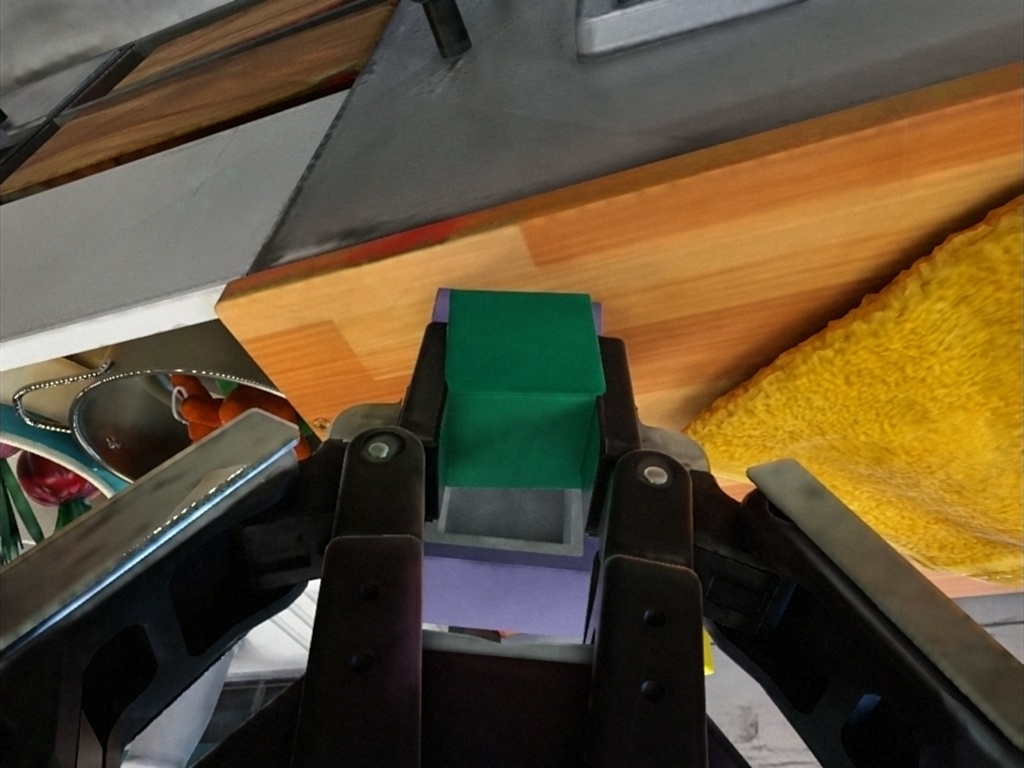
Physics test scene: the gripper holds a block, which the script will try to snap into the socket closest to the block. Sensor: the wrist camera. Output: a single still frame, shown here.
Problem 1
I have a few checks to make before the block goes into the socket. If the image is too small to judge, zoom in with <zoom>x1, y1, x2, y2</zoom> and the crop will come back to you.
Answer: <zoom>330, 260, 650, 580</zoom>
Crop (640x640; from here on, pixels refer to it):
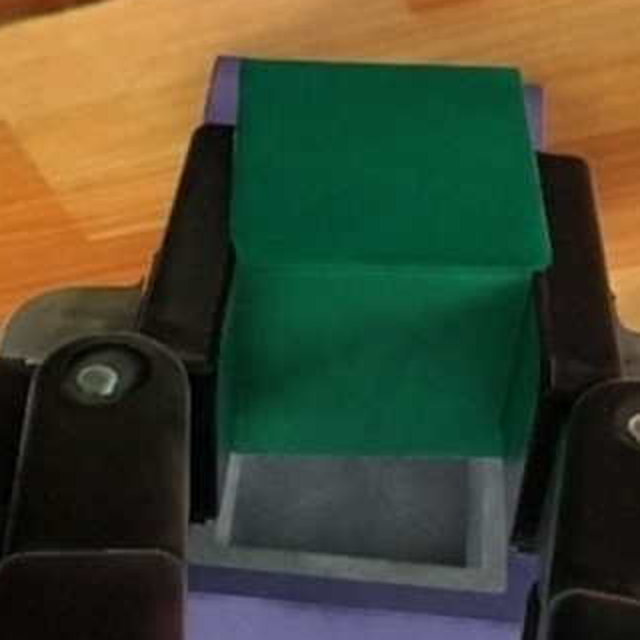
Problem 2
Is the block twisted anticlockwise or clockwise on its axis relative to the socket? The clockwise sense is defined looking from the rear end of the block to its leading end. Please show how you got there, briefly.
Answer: Across its leading end, its midline runs from (235, 348) to (498, 353)
Matched to the socket, that would run from (236, 338) to (499, 363)
So it's rolled about 6° anticlockwise
Answer: anticlockwise
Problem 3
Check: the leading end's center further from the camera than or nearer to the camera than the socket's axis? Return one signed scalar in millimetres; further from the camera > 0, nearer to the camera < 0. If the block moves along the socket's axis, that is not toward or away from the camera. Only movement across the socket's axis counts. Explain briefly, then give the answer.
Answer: Leading end at (367, 350), socket at (357, 446)
Gap along the axis ≈ 15.7 mm
Pushed straight in, it lands at (359, 434)
Its miss has a component of 12.2 px further from the camera
Scale that way ≈ 6.94 px/mm
Offset = 12.2 / 6.94 = 1.8 mm
Answer: 1.8
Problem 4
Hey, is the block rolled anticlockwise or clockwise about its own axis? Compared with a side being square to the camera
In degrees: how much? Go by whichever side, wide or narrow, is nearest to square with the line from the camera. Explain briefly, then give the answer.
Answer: Across its leading end, its midline runs from (235, 348) to (498, 353)
Square to the camera, that would run from (236, 338) to (499, 363)
So it's rolled about 6° anticlockwise
Answer: 6 deg anticlockwise
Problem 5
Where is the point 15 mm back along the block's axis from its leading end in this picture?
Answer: (376, 257)
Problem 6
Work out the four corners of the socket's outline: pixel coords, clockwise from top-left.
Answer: (248, 337), (485, 359), (481, 569), (213, 543)
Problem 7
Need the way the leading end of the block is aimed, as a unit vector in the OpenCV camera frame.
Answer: [-0.06, 0.70, 0.72]
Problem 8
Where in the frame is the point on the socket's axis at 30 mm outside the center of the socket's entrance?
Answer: (374, 275)
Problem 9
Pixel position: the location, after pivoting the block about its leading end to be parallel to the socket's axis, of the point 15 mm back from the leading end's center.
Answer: (376, 259)
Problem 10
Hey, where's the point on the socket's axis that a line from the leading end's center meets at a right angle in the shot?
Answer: (366, 363)
